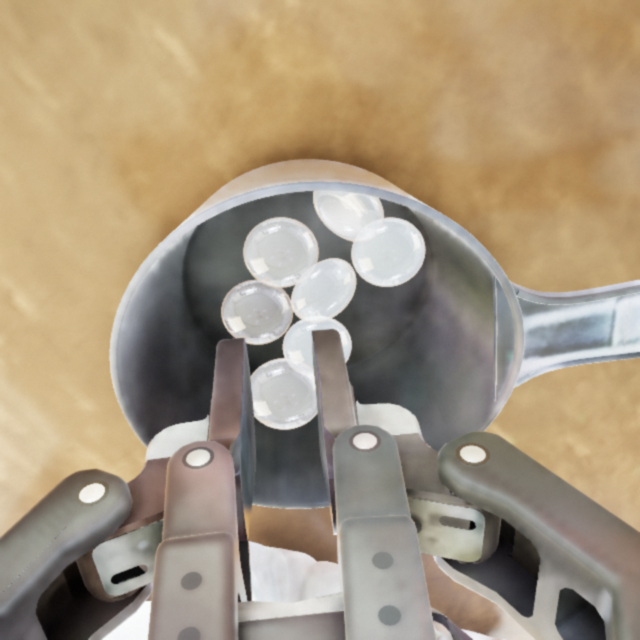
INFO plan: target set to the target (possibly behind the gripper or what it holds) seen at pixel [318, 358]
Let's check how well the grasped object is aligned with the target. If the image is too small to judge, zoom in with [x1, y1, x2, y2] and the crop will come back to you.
[150, 230, 370, 450]
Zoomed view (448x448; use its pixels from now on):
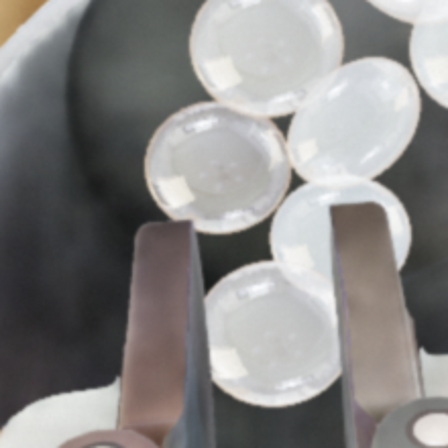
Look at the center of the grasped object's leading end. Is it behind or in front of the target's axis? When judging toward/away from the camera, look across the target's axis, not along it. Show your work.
Leading end at (274, 319), target at (343, 261)
Gap along the axis ≈ 16.3 mm
Pushed straight on, it lands at (270, 244)
Its miss has a component of 24.0 px toward the viewer
Scale that way ≈ 6.19 px/mm
Offset = 24.0 / 6.19 = 3.9 mm
So: in front
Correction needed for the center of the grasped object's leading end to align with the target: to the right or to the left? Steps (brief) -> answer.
Leading end at (274, 319), target at (343, 261)
Gap along the axis ≈ 16.3 mm
Pushed straight on, it lands at (270, 244)
Its miss has a component of 71.6 px to the left
Scale that way ≈ 7.56 px/mm
Offset = 71.6 / 7.56 = 9.5 mm
So: right
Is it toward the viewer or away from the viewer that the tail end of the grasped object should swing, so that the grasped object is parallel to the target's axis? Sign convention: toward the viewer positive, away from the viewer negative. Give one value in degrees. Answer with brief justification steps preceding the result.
If it were straight, the grasped object would be seen about 37° from end-on
It's seen about 31° from end-on
Its tail end leans 37 - 31 = 6° toward the viewer, so its leading end points away from the viewer
So: -6
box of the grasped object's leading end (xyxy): [200, 255, 347, 381]
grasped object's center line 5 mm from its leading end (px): (275, 341)
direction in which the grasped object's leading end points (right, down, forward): [-0.07, -0.43, 0.90]
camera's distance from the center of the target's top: 20.0 cm
